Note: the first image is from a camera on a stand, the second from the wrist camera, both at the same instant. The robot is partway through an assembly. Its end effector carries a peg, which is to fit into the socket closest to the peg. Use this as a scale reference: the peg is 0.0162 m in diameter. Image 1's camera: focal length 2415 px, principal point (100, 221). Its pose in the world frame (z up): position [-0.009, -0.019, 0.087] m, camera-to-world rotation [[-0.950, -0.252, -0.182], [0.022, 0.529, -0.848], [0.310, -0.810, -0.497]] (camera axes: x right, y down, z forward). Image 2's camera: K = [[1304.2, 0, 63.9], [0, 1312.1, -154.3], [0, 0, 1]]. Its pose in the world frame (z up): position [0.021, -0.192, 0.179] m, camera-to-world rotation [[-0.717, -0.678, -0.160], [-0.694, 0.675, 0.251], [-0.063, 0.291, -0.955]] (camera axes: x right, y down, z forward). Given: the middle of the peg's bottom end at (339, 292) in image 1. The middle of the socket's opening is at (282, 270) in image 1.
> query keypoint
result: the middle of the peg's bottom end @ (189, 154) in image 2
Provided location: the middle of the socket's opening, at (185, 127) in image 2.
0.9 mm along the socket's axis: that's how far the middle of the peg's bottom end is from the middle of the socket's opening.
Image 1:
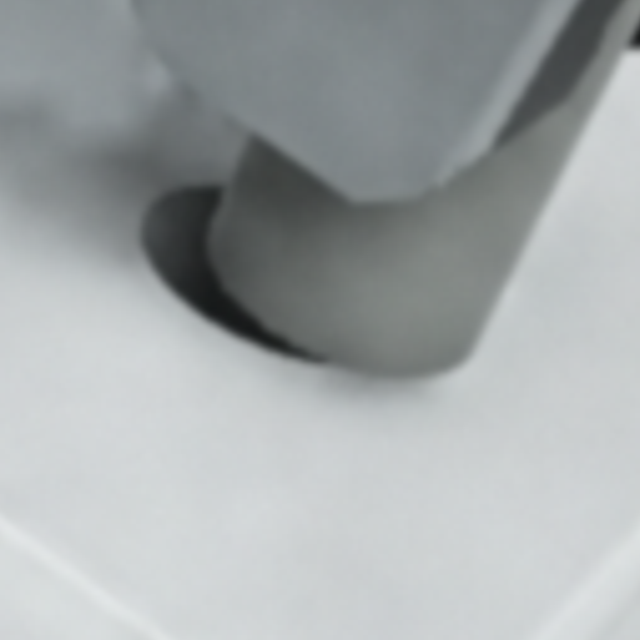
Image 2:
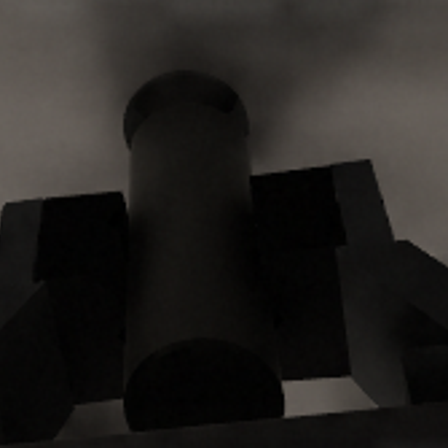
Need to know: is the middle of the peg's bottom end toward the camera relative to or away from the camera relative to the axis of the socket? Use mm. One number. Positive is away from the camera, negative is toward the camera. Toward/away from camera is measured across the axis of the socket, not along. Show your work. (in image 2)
Image 2: leading end at (189, 154), socket at (185, 127)
Image 1: leading end at (339, 292), socket at (282, 270)
Let g be the gap along the axis, d the offset away from image 2's camera, and s the offset to the right in image 2
s ≈ 0.3 mm
In image 2 it looks 3.6 mm out along the axis: 0.49 g + 0.87 d = 3.6
In image 1 it looks 0.1 mm out along the axis: 0.87 g - 0.2 d + 0.44 s = 0.1
Solving: g = 0.8 mm, d = 3.7 mm
=> 3.7
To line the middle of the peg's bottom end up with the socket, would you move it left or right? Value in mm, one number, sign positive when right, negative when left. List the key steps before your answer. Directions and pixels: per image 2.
Leading end at (189, 154), socket at (185, 127)
Gap along the axis ≈ 0.9 mm
Pushed straight in, it lands at (189, 151)
Its miss has a component of 2.0 px right
Scale that way ≈ 7.36 px/mm
Offset = 2.0 / 7.36 = 0.3 mm
=> -0.3
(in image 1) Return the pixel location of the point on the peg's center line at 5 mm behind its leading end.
(373, 220)
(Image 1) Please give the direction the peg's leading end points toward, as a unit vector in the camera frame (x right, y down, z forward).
[-0.32, 0.81, 0.50]
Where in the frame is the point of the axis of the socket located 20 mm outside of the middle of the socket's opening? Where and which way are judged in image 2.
(190, 209)
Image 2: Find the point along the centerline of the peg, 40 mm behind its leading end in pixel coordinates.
(200, 350)
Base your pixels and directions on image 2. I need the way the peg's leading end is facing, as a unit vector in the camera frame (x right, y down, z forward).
[0.06, -0.30, 0.95]
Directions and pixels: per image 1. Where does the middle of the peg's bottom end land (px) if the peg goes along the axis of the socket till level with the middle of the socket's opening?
(334, 304)
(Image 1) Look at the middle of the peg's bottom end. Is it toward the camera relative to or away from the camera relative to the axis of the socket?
toward
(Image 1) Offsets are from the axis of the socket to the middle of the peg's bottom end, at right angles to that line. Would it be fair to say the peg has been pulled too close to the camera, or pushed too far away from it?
pulled
